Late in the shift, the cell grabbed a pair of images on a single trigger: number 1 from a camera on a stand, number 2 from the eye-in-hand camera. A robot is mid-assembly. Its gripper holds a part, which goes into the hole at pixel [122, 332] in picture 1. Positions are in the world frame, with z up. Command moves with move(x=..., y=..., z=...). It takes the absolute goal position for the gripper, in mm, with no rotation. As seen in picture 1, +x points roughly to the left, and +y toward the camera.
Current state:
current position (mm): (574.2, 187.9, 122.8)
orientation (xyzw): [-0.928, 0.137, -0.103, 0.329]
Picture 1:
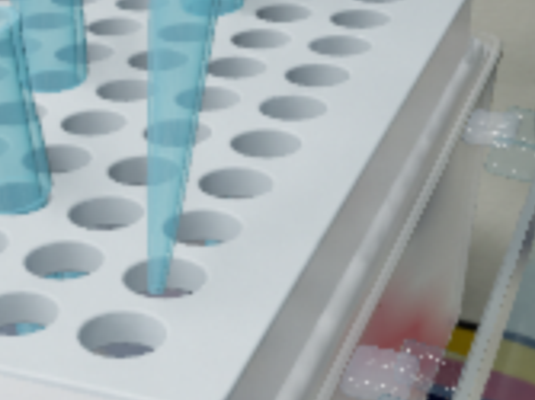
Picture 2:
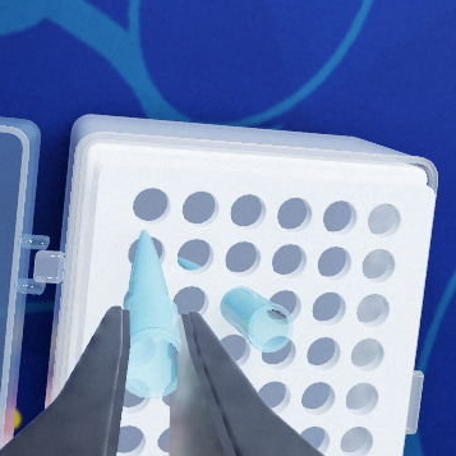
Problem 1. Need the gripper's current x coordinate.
574.2 mm

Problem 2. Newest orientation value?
[-0.928, 0.137, -0.103, 0.329]
